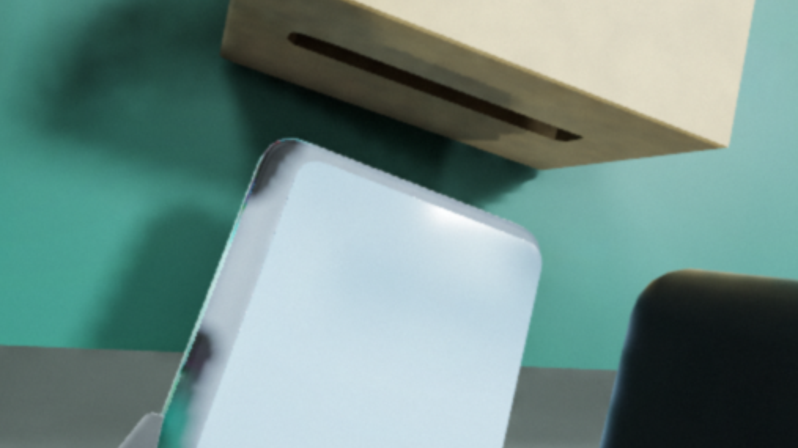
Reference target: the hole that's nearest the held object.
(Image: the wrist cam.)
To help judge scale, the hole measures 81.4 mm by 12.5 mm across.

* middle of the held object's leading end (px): (413, 185)
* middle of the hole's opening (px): (438, 90)
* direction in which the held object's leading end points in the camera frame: [0.28, -0.89, 0.35]

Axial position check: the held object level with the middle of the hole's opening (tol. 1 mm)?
no
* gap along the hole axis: 25.0 mm
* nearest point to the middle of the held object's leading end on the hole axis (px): (412, 183)
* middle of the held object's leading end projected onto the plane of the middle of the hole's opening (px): (438, 95)
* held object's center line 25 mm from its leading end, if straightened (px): (386, 281)

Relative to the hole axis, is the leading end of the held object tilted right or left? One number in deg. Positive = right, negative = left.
1

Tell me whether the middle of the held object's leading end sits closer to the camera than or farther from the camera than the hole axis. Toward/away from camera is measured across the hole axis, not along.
farther

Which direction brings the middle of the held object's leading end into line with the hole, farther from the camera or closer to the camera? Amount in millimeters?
4.1 mm closer

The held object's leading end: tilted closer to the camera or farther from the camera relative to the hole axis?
farther

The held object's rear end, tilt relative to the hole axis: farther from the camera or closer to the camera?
closer
